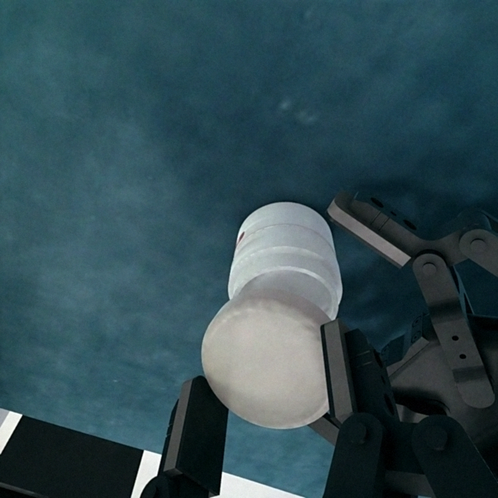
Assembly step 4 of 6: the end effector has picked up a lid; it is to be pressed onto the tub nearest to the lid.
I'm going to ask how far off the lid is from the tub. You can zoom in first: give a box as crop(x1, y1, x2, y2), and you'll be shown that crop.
crop(180, 220, 430, 470)
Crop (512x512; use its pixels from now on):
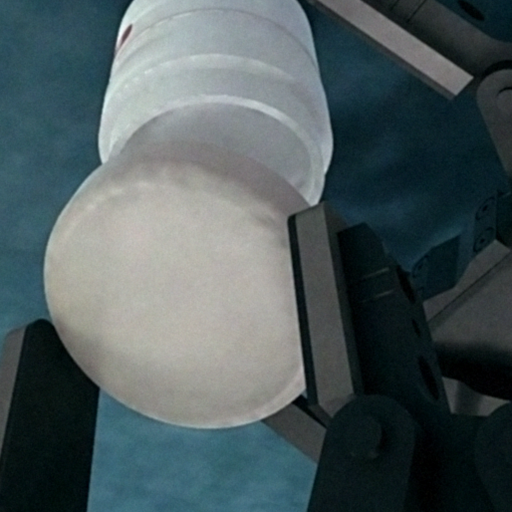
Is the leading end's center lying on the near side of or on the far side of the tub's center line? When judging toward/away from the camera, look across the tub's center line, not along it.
Far side
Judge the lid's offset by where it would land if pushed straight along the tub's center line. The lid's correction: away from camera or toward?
Toward the camera.
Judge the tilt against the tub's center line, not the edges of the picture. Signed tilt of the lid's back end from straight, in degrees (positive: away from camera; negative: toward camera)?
-19°
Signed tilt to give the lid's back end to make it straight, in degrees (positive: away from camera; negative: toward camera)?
+19°
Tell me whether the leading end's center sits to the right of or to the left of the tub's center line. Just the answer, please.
Left
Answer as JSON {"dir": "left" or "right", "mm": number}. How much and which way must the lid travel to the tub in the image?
{"dir": "right", "mm": 4}
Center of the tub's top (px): (214, 180)
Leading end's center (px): (193, 272)
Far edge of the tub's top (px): (212, 254)
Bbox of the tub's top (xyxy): [107, 95, 322, 253]
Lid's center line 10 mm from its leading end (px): (181, 299)
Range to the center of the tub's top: 17.6 cm
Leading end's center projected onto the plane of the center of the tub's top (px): (195, 212)
